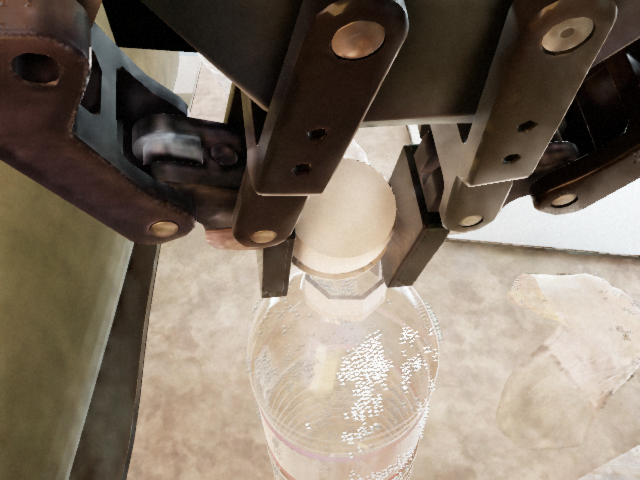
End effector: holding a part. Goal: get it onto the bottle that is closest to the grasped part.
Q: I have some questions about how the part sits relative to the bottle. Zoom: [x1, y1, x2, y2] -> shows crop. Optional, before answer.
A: [240, 130, 460, 350]
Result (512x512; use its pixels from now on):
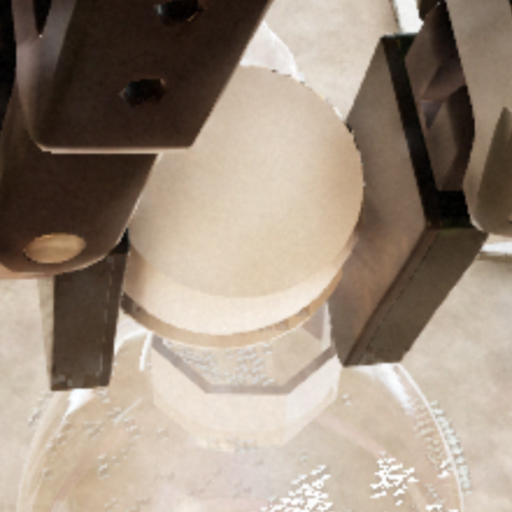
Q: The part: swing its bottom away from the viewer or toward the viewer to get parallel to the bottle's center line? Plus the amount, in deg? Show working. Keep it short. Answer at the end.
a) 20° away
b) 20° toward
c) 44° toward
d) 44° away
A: Bottom at [218, 223]
10 mm back along its center line: [225, 189]
If it were straight, that would be at [219, 162]
The difference has a component of 23.1 px toward the viewer
At about 6.83 px/mm, that's 23.1 / 6.83 = 3.4 mm
Its top leans asin(3.4 / 10) = 20° that way, so its bottom points away from the viewer
So: b
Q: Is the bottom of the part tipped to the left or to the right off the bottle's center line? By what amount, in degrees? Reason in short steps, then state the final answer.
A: Bottom at [218, 223]
10 mm back along its center line: [225, 189]
If it were straight, that would be at [219, 162]
The difference has a component of 7.5 px to the right
At about 9.33 px/mm, that's 7.5 / 9.33 = 0.8 mm
Its top leans asin(0.8 / 10) = 5° that way, so its bottom points to the left
So: 5° left
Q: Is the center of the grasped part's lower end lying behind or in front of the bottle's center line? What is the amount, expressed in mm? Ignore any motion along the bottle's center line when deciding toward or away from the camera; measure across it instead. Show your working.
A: Bottom at [218, 223], bottle at [246, 316]
Gap along the axis ≈ 18.7 mm
Pushed straight on, it lands at [216, 323]
Its miss has a component of 7.8 px toward the viewer
Scale that way ≈ 6.46 px/mm
Offset = 7.8 / 6.46 = 1.2 mm
So: 1.2 mm in front
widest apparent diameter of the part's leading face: 269 px
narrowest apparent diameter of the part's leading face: 246 px
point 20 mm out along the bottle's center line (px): [251, 208]
